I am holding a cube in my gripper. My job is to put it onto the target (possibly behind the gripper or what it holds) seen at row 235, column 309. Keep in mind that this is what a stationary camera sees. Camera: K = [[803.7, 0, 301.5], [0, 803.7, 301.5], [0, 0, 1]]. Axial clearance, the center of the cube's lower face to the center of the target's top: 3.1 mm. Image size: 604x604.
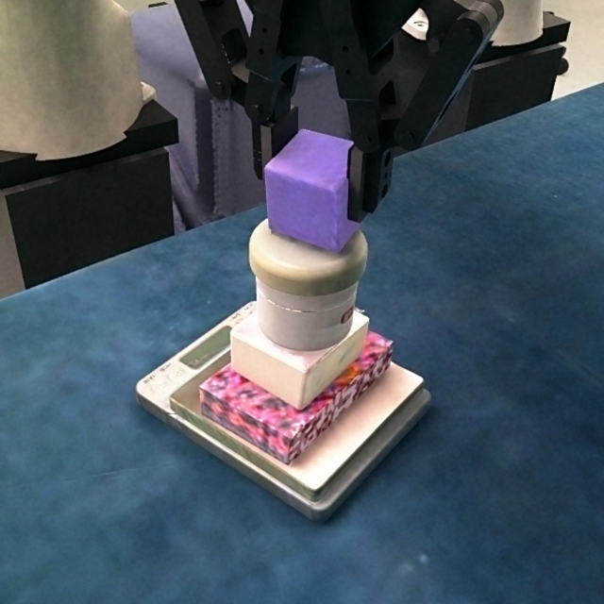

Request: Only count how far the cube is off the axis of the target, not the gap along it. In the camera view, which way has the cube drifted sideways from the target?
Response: To the right

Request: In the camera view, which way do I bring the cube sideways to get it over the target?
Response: To the left

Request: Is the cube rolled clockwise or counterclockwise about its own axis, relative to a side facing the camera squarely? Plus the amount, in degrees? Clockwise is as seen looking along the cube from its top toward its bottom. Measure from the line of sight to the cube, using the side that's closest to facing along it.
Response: clockwise, 27 deg

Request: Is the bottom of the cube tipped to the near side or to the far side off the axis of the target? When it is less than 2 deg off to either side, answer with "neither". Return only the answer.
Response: far side

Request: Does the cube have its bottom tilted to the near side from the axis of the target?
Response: no

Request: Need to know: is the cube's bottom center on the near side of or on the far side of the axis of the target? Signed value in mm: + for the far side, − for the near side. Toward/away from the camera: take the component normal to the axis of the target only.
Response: +8.8

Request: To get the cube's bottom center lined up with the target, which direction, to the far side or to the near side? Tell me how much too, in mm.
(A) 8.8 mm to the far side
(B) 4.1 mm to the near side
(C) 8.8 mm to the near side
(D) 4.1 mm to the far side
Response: C

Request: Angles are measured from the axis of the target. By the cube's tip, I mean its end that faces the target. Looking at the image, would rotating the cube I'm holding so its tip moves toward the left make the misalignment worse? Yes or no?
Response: No

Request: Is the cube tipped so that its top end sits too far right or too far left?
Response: left
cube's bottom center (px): [319, 220]
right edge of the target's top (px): [362, 238]
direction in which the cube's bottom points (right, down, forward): [0.02, 0.71, 0.70]
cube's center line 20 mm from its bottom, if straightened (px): [321, 182]
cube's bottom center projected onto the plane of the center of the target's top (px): [319, 225]
